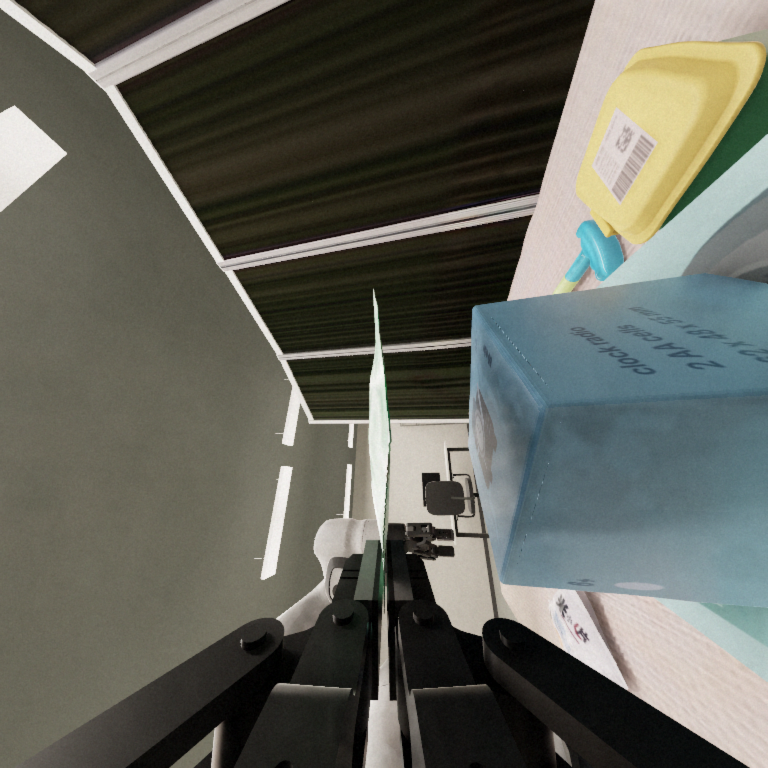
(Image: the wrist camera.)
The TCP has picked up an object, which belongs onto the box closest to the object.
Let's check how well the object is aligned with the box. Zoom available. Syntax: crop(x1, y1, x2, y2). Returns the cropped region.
crop(250, 328, 690, 768)
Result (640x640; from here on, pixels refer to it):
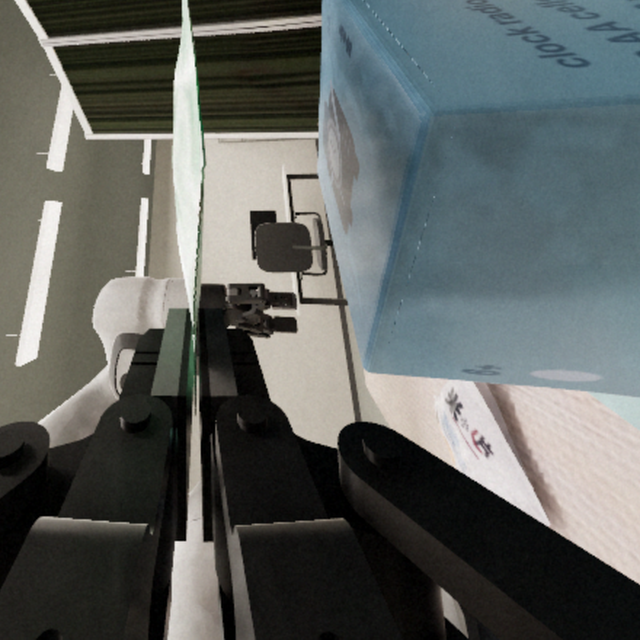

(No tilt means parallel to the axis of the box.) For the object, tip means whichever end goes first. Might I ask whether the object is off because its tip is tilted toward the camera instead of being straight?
No

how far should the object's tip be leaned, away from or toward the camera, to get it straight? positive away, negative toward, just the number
-14°
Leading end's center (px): [198, 162]
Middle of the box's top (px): [340, 159]
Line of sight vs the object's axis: 88°
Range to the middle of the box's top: 10.4 cm
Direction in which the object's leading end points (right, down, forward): [1.00, -0.02, 0.04]
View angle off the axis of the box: 79°
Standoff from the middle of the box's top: 39.8 mm
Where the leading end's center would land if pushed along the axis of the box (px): [339, 157]
